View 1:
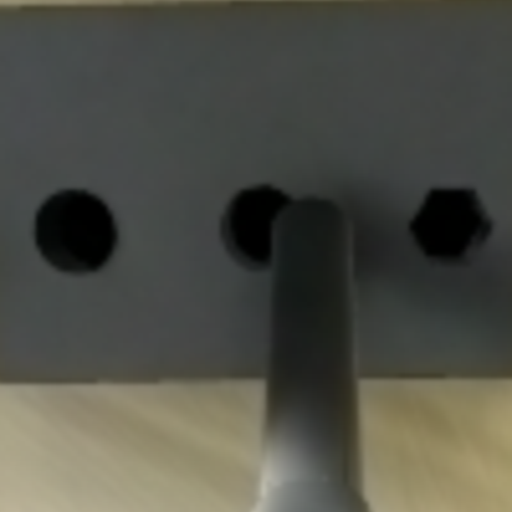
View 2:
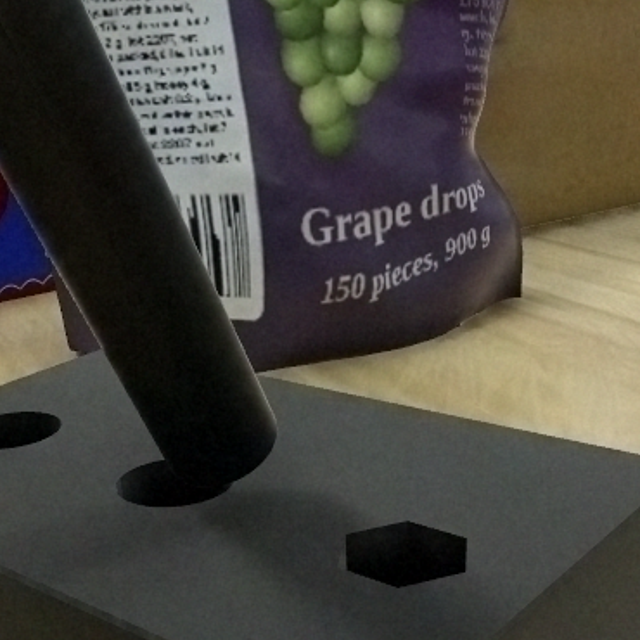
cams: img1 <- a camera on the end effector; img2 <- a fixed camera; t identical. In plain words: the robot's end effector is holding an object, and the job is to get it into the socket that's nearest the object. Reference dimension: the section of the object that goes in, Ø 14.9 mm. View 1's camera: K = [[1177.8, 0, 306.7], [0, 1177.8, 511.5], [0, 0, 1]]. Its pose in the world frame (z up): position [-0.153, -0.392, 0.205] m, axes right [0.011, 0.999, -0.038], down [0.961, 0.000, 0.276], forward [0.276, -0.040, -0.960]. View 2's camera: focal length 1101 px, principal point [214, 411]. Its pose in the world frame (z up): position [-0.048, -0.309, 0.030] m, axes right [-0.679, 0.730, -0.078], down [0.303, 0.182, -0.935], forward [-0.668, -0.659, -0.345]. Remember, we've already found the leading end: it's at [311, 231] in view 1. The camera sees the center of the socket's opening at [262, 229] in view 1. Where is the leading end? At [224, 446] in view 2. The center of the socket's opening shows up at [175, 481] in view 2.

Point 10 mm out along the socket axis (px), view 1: [258, 231]
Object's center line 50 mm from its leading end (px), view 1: [312, 390]
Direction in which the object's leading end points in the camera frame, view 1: [0.00, -0.68, 0.74]
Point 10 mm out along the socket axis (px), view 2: [168, 413]
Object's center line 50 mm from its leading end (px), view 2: [50, 108]
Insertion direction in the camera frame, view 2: [0.08, 0.94, 0.35]
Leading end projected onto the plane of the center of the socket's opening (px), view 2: [228, 498]
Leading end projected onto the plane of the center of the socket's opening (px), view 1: [312, 229]
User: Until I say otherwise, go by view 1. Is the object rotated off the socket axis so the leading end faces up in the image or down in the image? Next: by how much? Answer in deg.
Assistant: Up, 27°
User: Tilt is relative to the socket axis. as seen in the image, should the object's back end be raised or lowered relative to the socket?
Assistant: it should be raised.
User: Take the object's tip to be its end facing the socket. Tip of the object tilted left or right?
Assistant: Left
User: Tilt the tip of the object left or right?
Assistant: Right
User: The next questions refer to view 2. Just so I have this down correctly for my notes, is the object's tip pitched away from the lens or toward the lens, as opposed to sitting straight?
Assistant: Away
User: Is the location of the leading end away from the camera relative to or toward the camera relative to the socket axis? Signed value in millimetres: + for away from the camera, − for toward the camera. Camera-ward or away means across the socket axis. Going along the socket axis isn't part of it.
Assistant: -7
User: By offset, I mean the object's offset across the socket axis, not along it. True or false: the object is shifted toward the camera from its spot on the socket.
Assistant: True
